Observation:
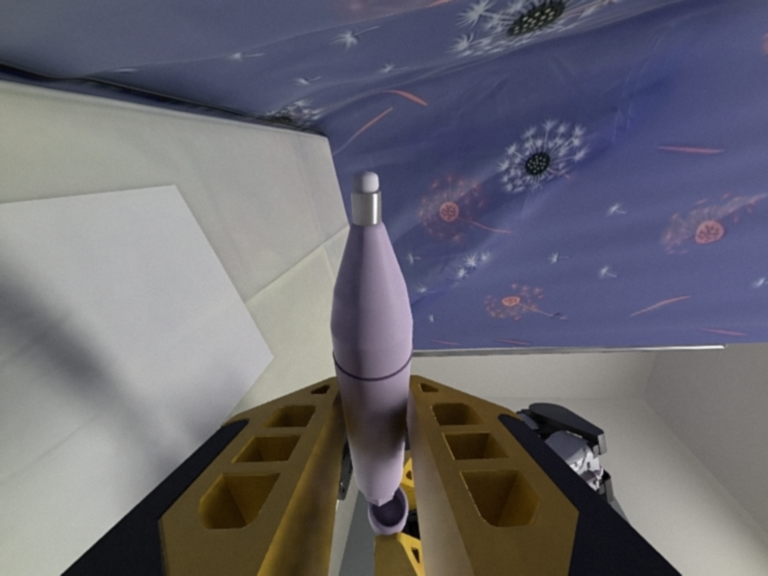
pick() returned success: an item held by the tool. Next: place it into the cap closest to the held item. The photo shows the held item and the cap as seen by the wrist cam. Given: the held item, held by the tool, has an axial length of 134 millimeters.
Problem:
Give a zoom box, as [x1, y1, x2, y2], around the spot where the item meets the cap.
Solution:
[300, 400, 450, 550]
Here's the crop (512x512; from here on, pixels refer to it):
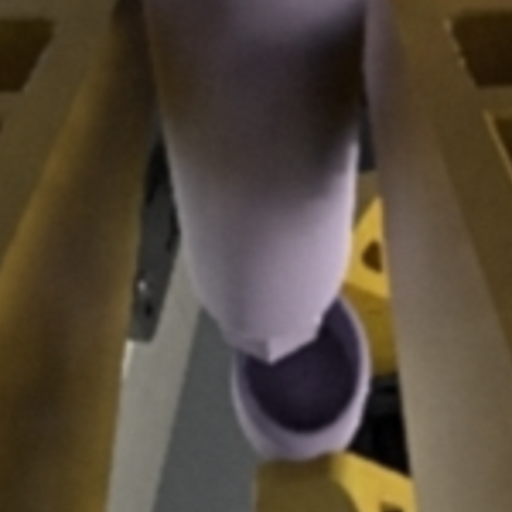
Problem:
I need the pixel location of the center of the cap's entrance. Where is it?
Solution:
[302, 354]
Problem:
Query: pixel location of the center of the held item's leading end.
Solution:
[269, 284]
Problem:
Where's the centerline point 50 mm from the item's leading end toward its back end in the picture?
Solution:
[260, 86]
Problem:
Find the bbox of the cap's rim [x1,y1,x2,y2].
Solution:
[243, 284, 360, 433]
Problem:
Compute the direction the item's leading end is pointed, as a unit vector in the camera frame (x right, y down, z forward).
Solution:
[0.01, 0.85, 0.53]
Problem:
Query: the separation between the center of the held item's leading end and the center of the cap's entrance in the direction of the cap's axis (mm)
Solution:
27.9 mm
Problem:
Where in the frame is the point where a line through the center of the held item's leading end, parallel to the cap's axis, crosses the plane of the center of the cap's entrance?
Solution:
[263, 361]
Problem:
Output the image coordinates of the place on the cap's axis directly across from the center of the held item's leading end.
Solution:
[312, 277]
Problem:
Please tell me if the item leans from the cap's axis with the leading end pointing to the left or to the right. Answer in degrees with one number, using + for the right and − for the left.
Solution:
+3
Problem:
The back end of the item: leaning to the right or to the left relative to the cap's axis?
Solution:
Left
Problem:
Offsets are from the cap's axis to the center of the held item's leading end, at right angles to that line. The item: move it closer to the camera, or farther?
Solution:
Farther
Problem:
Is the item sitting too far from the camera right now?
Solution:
No
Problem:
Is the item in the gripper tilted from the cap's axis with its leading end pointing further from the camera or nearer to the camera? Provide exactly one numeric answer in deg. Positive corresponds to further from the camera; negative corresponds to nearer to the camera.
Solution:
+1
